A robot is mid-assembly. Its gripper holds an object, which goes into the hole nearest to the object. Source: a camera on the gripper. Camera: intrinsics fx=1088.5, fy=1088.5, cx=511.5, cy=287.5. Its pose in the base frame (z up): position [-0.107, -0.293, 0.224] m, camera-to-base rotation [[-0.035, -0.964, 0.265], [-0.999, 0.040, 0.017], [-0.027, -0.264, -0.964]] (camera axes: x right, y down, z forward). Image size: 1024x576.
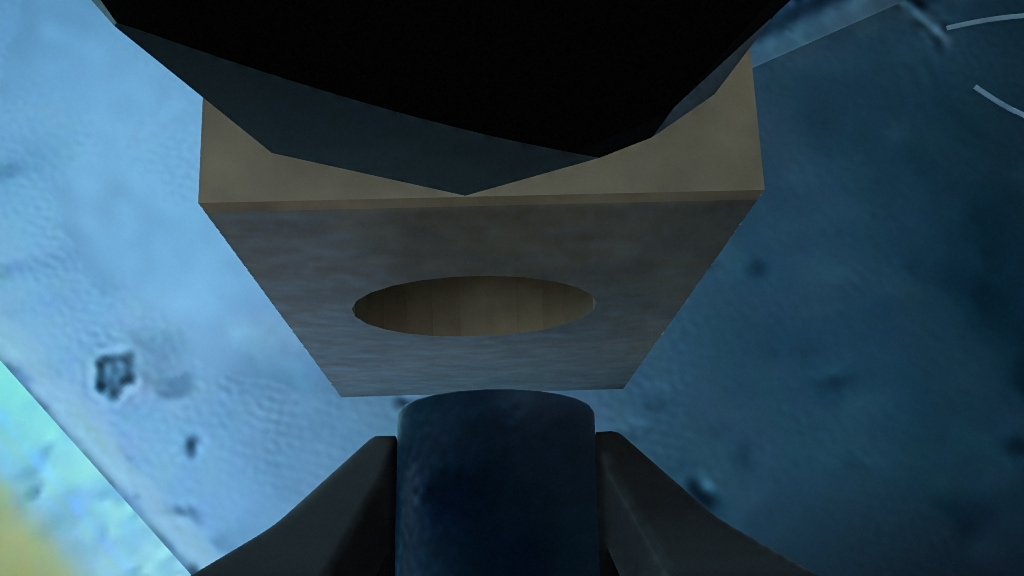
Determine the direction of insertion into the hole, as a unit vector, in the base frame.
[1.00, 0.00, 0.00]
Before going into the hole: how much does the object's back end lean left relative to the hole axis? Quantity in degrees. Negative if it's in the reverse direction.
1
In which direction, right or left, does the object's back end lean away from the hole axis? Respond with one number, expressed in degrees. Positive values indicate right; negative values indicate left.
-1
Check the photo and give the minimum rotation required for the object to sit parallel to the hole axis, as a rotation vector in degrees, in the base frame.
[0, -4, 1]
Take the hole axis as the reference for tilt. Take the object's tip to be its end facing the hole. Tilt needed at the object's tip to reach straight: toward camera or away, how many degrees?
Toward, 4°
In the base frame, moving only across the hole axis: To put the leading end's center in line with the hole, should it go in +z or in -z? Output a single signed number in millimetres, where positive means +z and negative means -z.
7.8
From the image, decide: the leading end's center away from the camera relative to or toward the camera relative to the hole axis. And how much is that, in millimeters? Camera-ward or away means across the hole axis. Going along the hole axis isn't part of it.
Away, 7.7 mm
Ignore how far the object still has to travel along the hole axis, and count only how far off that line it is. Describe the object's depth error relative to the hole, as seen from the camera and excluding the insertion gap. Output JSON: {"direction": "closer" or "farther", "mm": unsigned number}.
{"direction": "farther", "mm": 7.7}
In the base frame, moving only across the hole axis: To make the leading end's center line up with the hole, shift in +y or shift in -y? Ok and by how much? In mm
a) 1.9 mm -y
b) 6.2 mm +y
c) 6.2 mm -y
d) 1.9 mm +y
d
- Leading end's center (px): (496, 411)
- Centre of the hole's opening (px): (474, 309)
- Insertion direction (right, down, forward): [-0.03, -0.96, 0.26]
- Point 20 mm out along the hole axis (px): (479, 480)
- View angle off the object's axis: 77°
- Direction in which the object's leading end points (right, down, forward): [-0.01, -0.94, 0.33]
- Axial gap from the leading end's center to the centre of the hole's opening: 11.0 mm
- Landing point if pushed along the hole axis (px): (493, 324)
